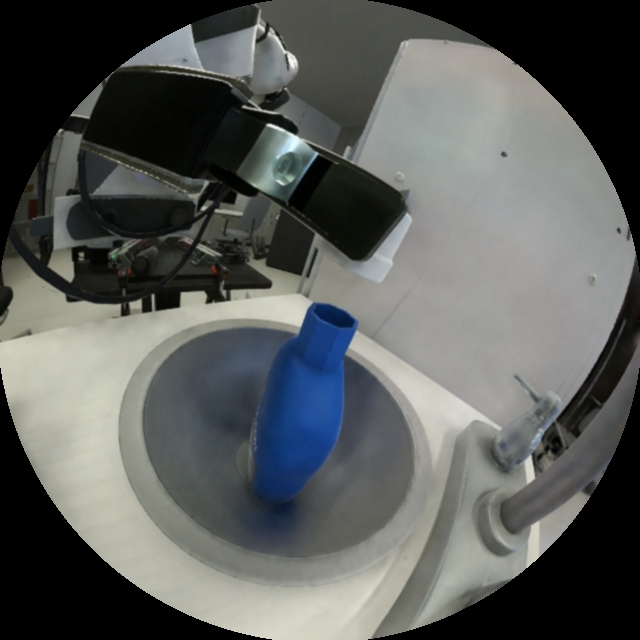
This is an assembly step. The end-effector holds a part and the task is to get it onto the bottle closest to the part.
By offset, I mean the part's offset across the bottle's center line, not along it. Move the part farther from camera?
Yes
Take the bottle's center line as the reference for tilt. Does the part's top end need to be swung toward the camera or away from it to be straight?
The top end needs to be swung away from the camera.
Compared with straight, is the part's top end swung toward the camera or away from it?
The top end is swung toward the camera.
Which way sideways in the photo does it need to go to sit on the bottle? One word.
right
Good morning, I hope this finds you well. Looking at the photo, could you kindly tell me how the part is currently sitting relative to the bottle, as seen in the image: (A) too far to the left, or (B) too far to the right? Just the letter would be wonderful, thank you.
A
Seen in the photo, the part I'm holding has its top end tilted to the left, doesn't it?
No
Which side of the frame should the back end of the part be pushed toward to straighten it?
Left
